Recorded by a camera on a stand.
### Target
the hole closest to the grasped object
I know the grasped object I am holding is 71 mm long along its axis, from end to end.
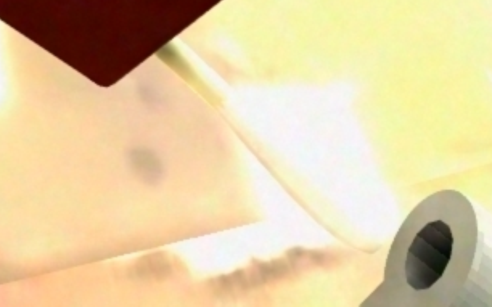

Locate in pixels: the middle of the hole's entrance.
(428, 254)

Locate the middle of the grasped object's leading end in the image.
(379, 244)

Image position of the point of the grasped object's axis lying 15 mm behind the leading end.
(276, 148)

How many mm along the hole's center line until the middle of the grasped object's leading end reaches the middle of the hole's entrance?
3.3 mm

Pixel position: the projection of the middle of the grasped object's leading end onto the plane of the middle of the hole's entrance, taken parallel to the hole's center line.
(407, 265)

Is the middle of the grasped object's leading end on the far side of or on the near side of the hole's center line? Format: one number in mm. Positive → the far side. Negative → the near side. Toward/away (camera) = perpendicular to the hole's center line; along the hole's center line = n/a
2.1

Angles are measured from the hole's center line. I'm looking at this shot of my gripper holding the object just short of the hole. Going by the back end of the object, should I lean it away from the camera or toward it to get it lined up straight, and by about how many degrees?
Away from the camera, 14.9°

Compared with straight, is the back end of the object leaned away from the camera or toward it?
Toward the camera

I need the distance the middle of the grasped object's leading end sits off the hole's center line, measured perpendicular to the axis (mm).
2.8
